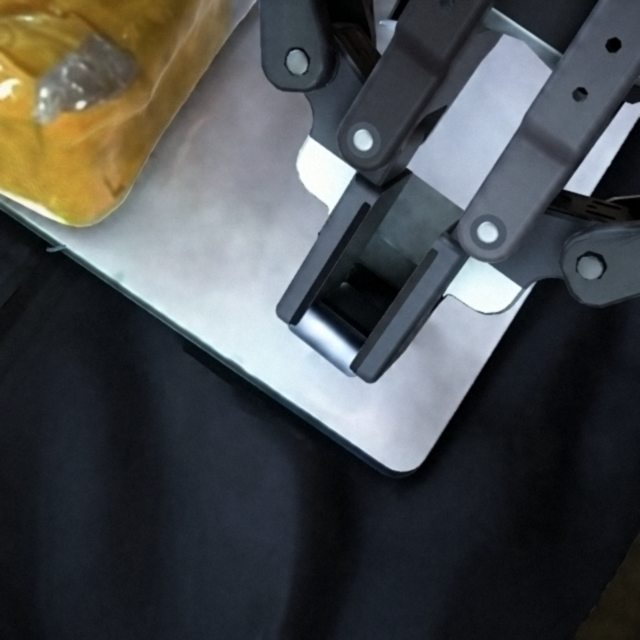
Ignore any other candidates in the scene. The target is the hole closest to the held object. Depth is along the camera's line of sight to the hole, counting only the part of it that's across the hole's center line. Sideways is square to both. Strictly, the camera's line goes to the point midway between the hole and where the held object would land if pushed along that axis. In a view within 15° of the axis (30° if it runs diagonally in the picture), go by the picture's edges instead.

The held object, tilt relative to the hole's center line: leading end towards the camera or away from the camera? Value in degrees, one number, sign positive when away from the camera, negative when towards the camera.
22

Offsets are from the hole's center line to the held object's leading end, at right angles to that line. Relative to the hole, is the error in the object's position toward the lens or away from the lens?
Away from the lens

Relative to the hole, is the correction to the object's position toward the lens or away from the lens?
Toward the lens

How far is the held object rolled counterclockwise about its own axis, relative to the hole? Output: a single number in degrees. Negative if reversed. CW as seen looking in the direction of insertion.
-2

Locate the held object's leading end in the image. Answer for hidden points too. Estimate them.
(356, 309)

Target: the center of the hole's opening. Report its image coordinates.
(373, 293)

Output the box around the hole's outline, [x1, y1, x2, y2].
[341, 260, 407, 324]

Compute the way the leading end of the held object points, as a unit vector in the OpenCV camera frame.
[0.30, -0.27, 0.91]

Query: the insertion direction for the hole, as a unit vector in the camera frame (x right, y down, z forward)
[0.49, -0.52, 0.70]

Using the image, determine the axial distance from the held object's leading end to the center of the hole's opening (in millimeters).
3.1

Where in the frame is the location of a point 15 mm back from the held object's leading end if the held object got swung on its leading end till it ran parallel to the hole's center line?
(325, 344)

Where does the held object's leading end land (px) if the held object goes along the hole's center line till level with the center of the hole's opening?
(363, 303)

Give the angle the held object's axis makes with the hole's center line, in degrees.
22

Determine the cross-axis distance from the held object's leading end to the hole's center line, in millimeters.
4.7
